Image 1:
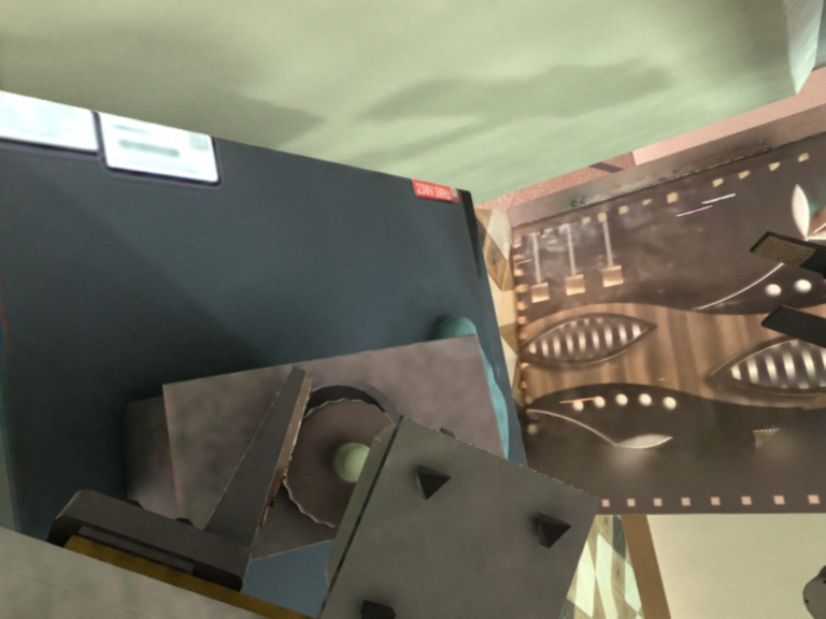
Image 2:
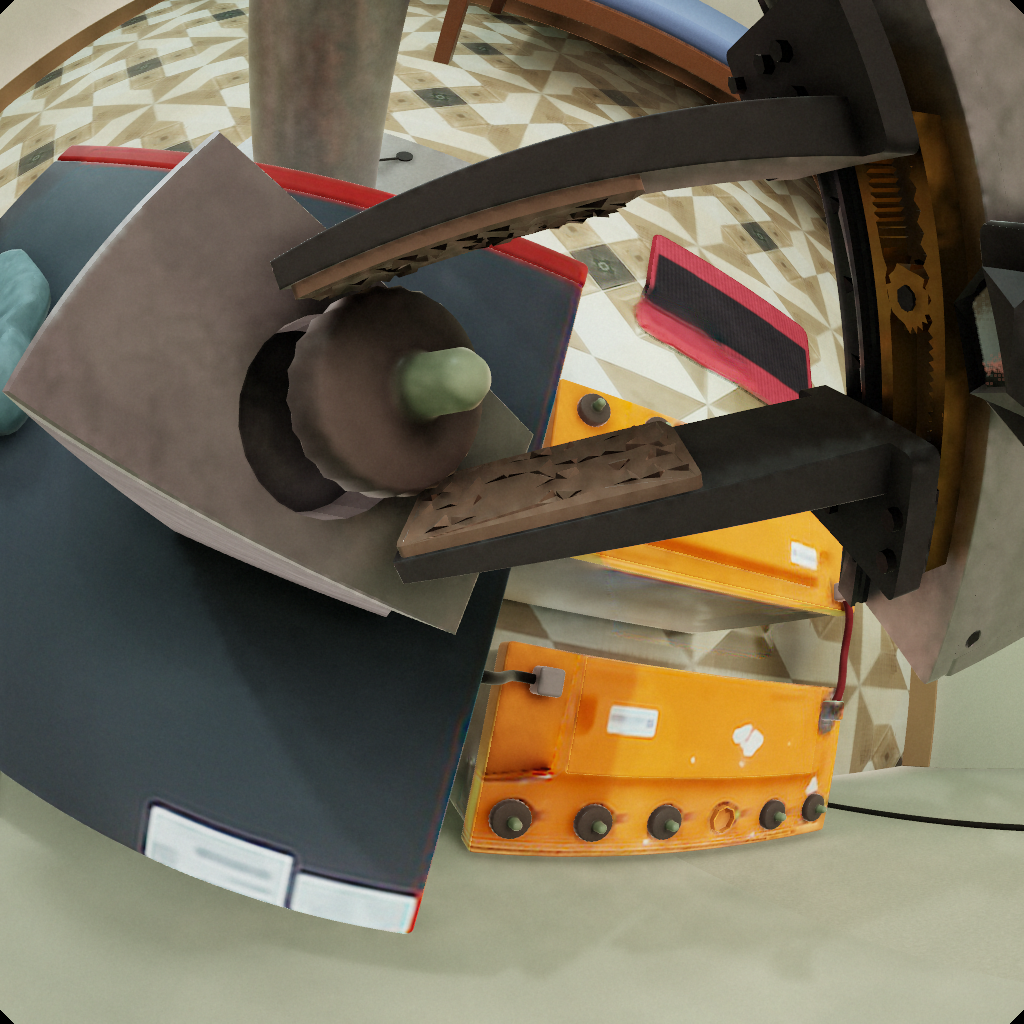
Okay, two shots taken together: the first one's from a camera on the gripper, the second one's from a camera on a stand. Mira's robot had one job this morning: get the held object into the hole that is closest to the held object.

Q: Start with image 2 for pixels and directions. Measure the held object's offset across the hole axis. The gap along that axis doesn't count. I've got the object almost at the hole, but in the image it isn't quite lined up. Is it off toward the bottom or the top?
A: top

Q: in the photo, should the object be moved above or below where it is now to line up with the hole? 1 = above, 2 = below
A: 2

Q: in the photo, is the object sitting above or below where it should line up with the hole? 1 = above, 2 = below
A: 1

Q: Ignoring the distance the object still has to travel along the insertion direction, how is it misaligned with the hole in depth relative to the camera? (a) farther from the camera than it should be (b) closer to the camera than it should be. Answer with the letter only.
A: a

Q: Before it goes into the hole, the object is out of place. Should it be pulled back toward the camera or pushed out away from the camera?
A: Pulled back
